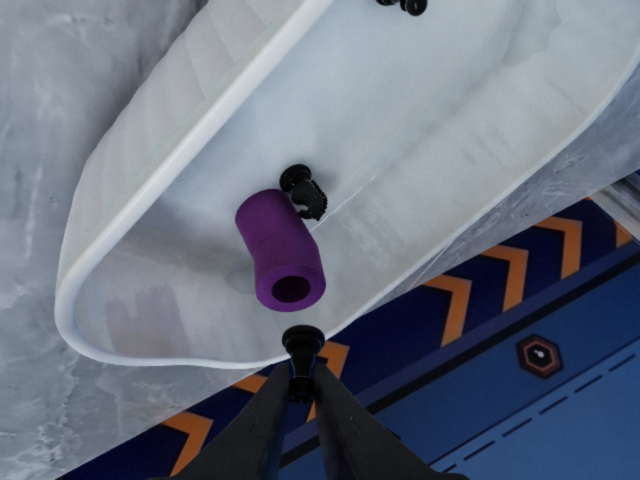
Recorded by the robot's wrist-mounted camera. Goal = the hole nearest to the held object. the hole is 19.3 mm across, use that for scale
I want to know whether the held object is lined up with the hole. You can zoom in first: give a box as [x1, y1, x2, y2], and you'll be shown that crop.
[180, 200, 410, 430]
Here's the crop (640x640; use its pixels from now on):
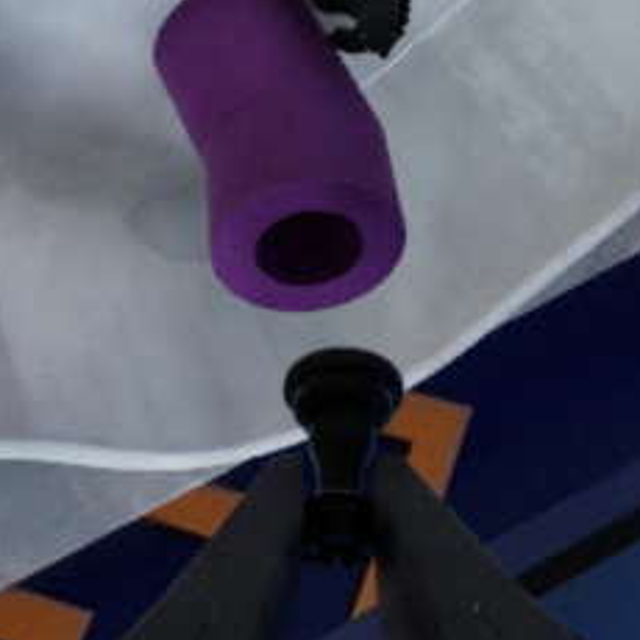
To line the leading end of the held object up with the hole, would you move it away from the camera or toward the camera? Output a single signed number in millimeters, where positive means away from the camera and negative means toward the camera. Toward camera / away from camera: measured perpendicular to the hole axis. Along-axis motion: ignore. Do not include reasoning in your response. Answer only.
+4.4
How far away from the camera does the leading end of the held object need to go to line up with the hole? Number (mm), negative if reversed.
+4.4
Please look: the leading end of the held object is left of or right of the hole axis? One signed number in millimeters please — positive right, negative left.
+2.4
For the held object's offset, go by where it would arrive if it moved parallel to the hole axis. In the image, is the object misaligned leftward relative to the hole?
No
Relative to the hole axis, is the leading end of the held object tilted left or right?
right
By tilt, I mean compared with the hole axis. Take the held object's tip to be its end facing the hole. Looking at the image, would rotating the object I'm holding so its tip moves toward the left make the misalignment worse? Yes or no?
No
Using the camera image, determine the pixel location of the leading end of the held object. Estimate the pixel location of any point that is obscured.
(343, 379)
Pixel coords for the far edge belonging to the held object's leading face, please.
(348, 413)
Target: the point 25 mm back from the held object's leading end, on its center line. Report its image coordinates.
(338, 532)
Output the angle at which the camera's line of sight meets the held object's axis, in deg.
55°
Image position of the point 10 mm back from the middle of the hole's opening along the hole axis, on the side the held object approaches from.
(315, 293)
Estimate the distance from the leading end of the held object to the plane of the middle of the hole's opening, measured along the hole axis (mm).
31.5 mm
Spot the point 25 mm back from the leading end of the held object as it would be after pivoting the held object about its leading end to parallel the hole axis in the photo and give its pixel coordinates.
(366, 527)
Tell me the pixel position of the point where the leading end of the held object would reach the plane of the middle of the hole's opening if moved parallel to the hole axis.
(320, 230)
